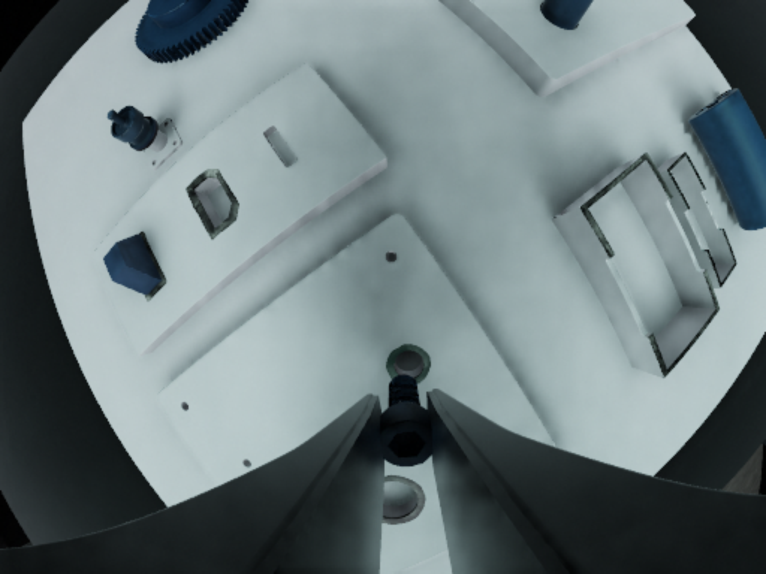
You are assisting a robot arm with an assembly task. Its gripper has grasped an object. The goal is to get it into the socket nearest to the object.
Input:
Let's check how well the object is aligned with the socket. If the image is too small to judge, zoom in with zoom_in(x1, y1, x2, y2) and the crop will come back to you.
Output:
zoom_in(340, 330, 500, 490)
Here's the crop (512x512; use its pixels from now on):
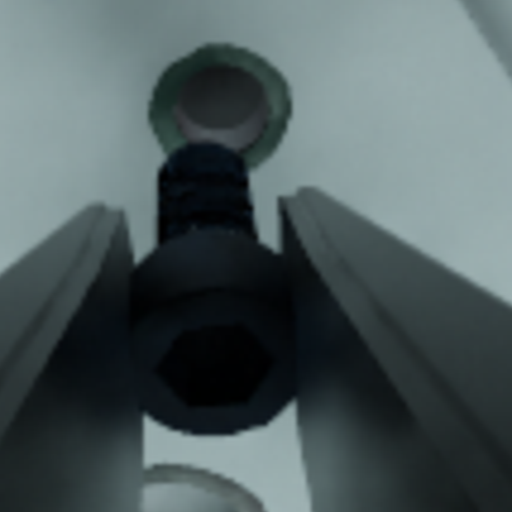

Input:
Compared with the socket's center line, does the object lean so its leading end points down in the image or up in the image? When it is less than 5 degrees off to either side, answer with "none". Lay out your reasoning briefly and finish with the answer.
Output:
Leading end at (202, 179)
20 mm back along its center line: (210, 301)
If it were straight, that would be at (207, 260)
The difference has a component of 41.7 px down in the image
At about 12.77 px/mm, that's 41.7 / 12.77 = 3.3 mm
Its back end leans asin(3.3 / 20) = 9° that way, so its leading end points up in the image
So: Up

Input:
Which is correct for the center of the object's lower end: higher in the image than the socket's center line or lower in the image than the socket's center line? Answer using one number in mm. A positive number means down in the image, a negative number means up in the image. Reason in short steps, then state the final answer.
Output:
Leading end at (202, 179), socket at (222, 110)
Gap along the axis ≈ 6.1 mm
Pushed straight in, it lands at (201, 161)
Its miss has a component of 50.0 px down in the image
Scale that way ≈ 10.28 px/mm
Offset = 50.0 / 10.28 = 4.9 mm
So: 4.9
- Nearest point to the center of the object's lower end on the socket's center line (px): (225, 126)
